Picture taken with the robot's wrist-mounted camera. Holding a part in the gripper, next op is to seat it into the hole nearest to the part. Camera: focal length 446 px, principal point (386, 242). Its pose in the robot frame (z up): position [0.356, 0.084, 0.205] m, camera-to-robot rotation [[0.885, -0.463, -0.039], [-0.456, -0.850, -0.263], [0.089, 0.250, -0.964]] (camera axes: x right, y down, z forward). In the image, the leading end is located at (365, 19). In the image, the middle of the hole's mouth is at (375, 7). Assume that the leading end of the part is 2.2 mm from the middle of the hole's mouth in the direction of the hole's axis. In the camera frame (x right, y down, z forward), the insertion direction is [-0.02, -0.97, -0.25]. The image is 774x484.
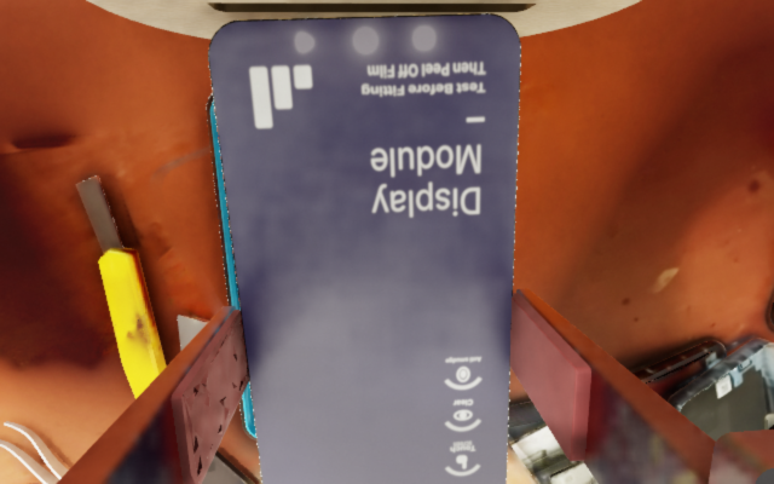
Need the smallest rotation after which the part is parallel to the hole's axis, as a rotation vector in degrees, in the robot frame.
[0, 0, -1]
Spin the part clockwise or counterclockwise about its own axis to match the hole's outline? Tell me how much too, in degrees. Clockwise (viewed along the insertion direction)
2° clockwise
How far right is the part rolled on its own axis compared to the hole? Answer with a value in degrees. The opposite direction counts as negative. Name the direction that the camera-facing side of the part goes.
-2
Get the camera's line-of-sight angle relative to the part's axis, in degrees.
78
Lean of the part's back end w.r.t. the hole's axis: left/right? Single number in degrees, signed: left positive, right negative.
-1
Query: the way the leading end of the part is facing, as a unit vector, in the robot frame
[0.43, 0.90, -0.01]
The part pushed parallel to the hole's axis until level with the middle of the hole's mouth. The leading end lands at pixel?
(365, 9)
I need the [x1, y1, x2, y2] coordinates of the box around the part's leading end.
[221, 12, 501, 25]
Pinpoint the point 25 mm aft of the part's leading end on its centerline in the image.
(370, 126)
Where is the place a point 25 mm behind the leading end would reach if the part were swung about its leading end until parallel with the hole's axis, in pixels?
(368, 127)
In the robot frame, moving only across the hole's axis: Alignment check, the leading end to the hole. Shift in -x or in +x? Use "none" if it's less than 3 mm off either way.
none
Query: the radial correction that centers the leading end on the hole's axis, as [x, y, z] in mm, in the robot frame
[2.1, -1.1, 1.1]
